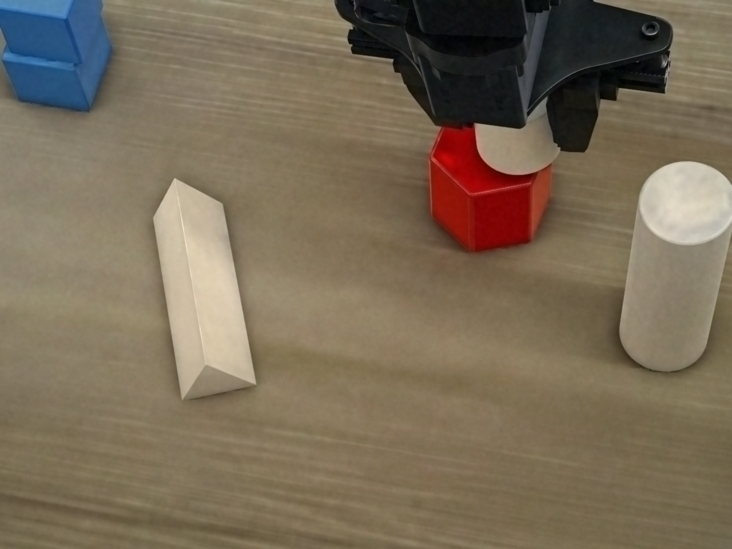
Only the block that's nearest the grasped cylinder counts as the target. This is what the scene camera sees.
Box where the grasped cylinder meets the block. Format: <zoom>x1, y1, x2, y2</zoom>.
<zoom>370, 0, 720, 350</zoom>
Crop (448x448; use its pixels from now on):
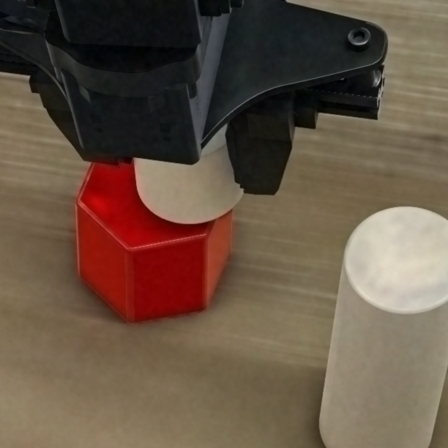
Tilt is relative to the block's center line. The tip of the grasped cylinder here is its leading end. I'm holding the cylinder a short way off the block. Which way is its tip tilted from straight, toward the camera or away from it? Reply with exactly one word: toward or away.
toward
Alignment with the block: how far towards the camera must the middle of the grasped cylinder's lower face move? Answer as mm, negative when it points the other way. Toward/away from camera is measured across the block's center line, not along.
-1.9
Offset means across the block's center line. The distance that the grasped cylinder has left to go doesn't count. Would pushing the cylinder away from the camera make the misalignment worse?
No
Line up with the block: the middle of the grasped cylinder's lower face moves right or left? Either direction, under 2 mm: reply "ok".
Left
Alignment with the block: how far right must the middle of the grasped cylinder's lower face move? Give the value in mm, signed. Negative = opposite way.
-9.9
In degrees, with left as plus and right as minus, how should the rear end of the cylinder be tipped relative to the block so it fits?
-3°
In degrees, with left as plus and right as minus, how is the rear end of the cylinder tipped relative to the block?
+3°
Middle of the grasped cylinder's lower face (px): [191, 180]
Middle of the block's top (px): [154, 186]
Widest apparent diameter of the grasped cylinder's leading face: 111 px
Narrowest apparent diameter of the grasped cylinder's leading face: 88 px
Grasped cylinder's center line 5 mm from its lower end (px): [190, 168]
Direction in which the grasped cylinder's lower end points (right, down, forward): [0.13, 0.54, 0.83]
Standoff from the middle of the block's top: 5.8 mm
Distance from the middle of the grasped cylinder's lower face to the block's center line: 10.1 mm
